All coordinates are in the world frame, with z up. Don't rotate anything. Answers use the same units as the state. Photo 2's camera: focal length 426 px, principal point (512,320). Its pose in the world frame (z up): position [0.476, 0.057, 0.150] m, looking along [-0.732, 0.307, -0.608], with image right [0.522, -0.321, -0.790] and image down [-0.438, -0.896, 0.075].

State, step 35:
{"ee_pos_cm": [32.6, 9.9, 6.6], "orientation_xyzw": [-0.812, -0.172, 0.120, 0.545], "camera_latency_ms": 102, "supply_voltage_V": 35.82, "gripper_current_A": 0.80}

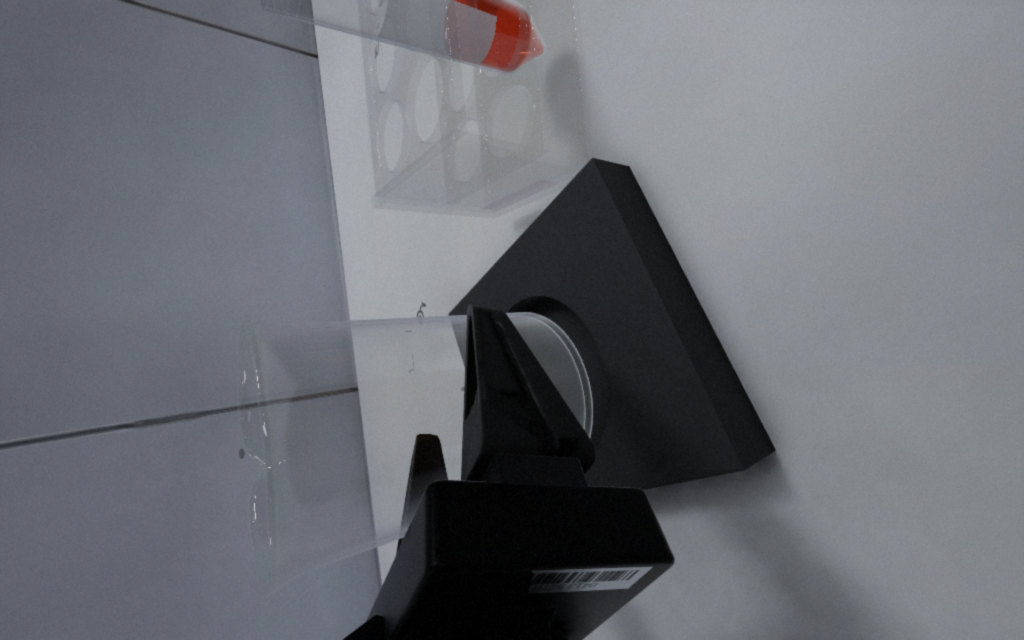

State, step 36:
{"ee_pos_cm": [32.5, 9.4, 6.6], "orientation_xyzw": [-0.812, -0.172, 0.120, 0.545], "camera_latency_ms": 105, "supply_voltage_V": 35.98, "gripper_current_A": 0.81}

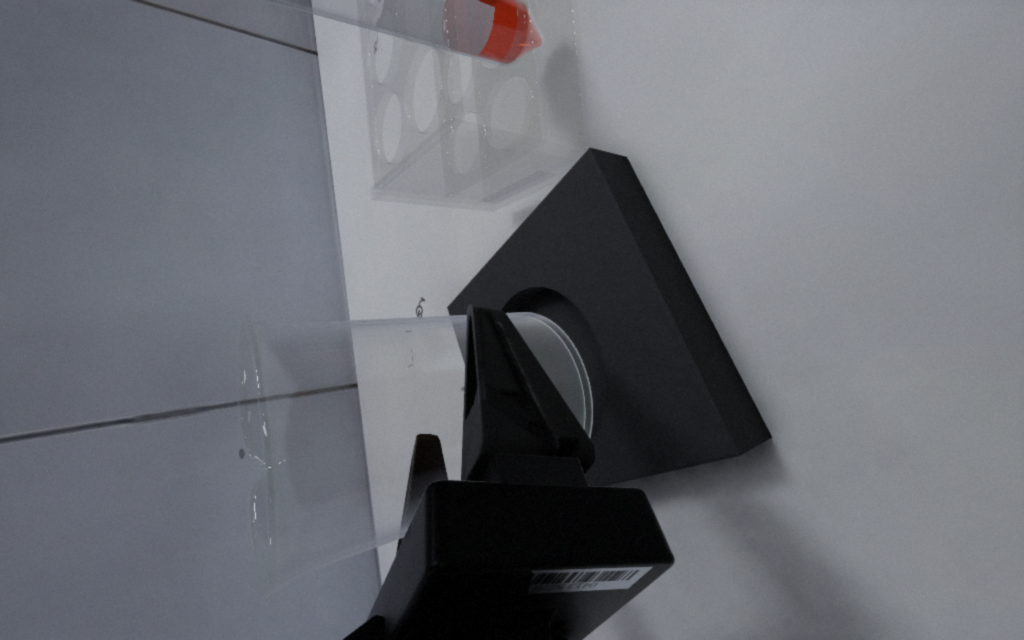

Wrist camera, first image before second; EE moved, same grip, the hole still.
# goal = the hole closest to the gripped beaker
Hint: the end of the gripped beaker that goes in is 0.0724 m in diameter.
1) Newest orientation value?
[-0.812, -0.172, 0.120, 0.545]
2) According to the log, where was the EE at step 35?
[32.6, 9.9, 6.6]
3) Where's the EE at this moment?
[32.5, 9.4, 6.6]
